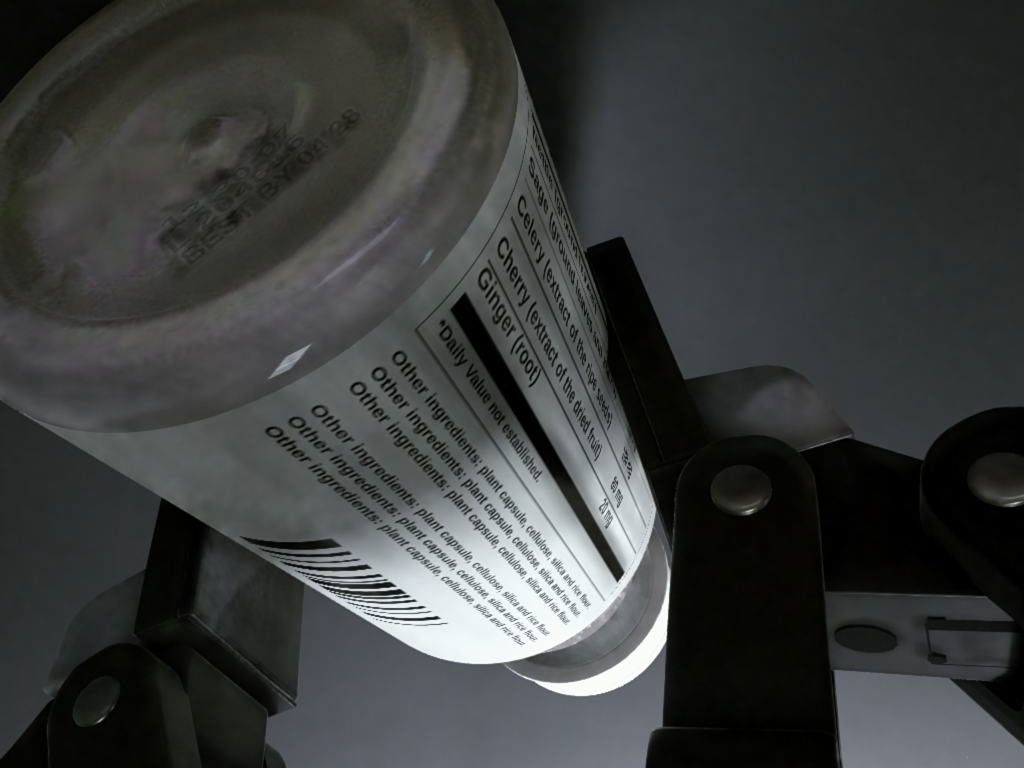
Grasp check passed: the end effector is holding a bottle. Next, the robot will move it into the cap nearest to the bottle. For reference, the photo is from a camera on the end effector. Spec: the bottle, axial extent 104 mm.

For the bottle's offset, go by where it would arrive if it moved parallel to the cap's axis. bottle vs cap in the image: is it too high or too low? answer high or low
low
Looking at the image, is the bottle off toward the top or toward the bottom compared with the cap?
It's off toward the bottom of the image.
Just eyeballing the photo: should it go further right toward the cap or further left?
It should go further left.
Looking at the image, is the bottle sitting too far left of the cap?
No
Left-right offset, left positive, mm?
-2 mm
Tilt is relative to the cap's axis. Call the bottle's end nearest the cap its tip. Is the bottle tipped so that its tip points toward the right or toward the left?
Its tip points toward the left.
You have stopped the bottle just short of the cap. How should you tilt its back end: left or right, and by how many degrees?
Left, 6°
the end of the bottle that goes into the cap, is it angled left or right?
left
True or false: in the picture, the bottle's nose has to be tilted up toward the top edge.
False
